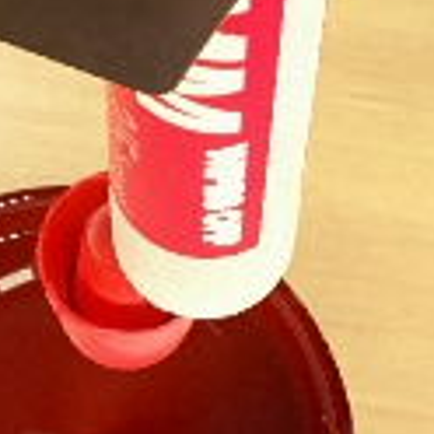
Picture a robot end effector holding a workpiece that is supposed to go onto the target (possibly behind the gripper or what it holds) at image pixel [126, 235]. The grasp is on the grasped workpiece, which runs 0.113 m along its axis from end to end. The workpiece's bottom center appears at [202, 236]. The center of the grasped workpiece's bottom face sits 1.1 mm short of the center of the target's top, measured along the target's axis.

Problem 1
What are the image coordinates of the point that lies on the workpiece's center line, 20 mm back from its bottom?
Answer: [206, 158]

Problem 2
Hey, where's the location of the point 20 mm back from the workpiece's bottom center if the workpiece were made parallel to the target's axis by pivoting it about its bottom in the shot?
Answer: [213, 172]

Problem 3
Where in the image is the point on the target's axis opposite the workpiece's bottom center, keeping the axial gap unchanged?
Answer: [126, 232]

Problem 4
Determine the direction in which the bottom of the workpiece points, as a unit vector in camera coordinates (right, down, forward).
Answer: [0.09, 0.39, 0.92]

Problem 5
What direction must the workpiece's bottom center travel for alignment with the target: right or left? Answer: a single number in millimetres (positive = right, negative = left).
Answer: -8

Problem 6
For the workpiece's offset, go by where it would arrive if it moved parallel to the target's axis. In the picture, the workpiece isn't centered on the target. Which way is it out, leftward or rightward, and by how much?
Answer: Rightward, 8 mm

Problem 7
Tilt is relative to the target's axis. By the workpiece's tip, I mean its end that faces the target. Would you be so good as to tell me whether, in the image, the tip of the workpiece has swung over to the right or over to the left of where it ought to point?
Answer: It has swung 2° over to the right.

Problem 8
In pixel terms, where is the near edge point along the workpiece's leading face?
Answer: [194, 320]

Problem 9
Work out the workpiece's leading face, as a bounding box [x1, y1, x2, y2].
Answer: [113, 155, 292, 321]

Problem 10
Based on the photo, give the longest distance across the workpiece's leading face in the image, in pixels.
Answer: 179

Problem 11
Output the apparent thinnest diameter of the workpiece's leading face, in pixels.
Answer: 165

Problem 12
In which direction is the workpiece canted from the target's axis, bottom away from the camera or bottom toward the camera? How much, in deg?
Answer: 4° toward

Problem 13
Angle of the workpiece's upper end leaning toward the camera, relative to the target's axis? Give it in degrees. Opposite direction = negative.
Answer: -4
